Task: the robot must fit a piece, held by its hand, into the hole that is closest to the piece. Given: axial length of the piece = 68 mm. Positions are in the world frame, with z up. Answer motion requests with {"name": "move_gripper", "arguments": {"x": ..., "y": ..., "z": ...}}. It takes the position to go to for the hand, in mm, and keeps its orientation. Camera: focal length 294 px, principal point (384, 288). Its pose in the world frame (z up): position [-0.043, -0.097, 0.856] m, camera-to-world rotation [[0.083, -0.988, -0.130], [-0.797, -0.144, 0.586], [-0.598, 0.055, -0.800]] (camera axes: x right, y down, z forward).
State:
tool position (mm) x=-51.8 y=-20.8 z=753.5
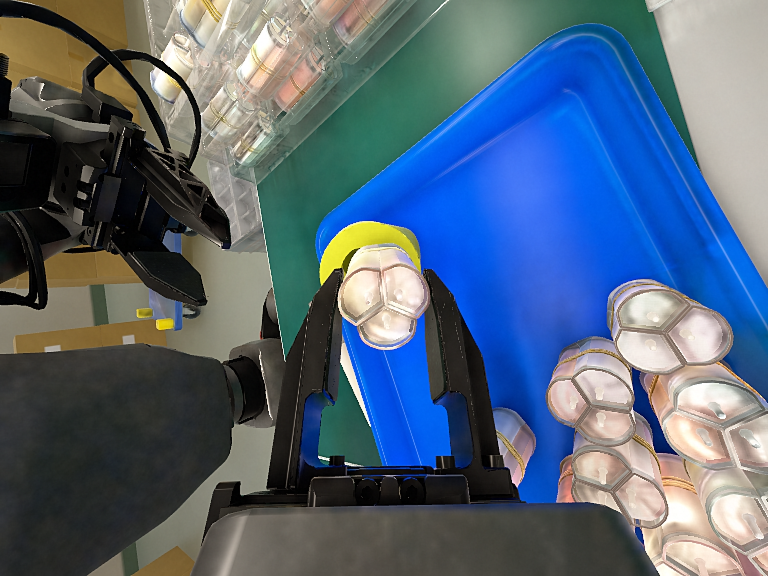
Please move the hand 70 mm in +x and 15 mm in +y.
{"name": "move_gripper", "arguments": {"x": 18.2, "y": -5.8, "z": 753.5}}
